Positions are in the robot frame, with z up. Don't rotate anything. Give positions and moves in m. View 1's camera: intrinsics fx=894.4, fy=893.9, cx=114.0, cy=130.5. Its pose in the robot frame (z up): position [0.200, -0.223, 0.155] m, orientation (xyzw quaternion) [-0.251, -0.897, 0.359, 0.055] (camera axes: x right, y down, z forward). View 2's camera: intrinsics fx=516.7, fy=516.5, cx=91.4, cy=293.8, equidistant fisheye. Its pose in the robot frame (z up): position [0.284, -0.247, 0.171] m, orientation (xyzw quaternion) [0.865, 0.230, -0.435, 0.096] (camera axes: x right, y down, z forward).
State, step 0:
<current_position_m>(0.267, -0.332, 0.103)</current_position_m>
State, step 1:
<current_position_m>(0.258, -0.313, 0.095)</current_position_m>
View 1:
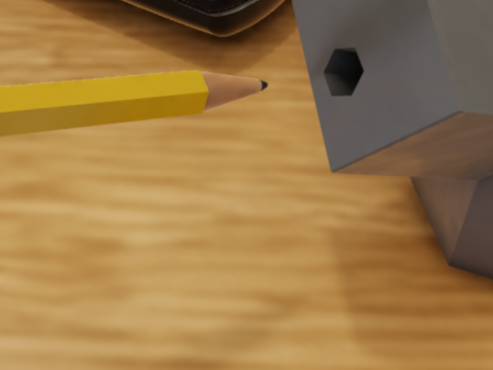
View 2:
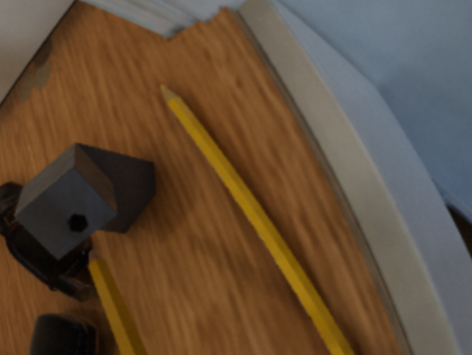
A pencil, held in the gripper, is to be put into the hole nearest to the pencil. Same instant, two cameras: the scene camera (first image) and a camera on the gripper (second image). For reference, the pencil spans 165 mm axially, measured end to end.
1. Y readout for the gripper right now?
-0.313
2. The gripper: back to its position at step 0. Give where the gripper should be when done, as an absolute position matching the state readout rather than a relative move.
(0.267, -0.332, 0.103)
